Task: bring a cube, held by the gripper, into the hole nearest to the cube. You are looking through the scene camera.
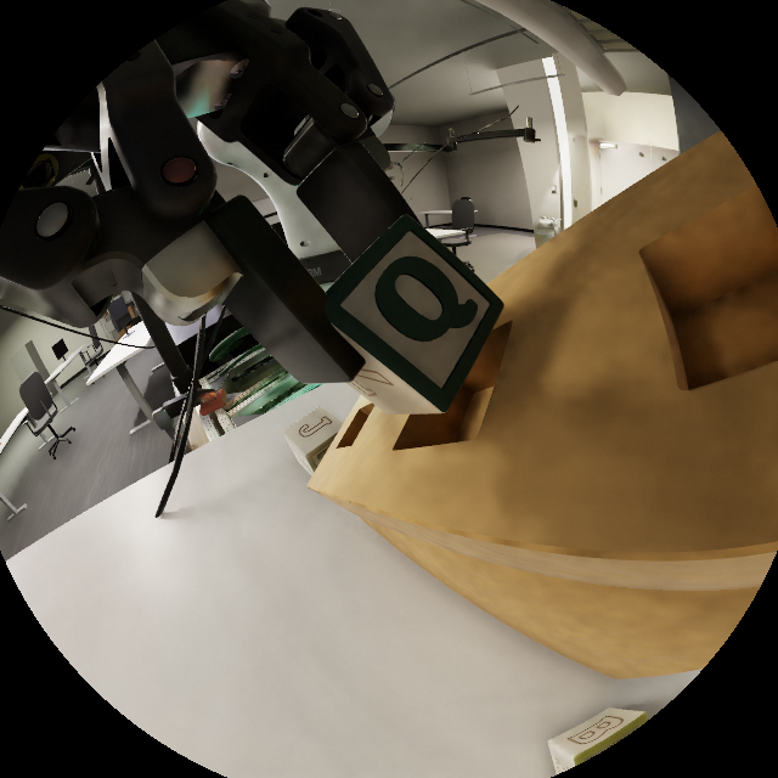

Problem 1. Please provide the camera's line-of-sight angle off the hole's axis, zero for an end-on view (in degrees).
66

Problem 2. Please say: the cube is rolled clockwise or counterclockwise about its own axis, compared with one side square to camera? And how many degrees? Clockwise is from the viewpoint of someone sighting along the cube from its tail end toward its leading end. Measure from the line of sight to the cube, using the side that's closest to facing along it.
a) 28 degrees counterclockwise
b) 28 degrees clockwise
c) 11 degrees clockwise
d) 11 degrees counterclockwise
a

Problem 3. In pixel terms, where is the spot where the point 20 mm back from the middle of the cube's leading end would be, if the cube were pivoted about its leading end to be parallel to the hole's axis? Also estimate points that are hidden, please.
(378, 312)

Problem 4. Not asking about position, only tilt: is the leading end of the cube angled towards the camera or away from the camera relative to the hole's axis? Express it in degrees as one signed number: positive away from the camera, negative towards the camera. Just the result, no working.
-1

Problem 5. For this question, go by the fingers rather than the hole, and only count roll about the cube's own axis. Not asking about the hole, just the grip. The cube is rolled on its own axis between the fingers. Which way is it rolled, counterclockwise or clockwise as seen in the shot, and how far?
Clockwise, 10°

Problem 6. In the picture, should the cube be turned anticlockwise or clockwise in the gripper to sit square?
anticlockwise

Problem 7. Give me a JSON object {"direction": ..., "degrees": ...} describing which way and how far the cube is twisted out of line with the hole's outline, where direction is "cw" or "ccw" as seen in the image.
{"direction": "cw", "degrees": 11}

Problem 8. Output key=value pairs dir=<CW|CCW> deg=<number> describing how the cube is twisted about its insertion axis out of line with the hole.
dir=CW deg=11

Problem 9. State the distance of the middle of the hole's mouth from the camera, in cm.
7.3 cm

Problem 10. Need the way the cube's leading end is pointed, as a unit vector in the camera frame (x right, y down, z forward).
[0.77, 0.60, 0.23]

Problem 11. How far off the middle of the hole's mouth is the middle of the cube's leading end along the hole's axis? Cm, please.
0.54 cm

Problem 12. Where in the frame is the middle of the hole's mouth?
(450, 388)

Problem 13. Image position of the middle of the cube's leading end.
(443, 364)

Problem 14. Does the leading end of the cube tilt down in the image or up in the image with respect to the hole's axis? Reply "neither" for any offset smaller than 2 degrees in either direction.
neither

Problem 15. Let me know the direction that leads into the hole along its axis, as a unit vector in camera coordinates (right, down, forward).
[0.78, 0.58, 0.24]

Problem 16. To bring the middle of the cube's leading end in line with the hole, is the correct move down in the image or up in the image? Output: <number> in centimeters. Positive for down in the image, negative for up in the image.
0.34

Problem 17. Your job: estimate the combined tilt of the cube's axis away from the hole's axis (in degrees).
1
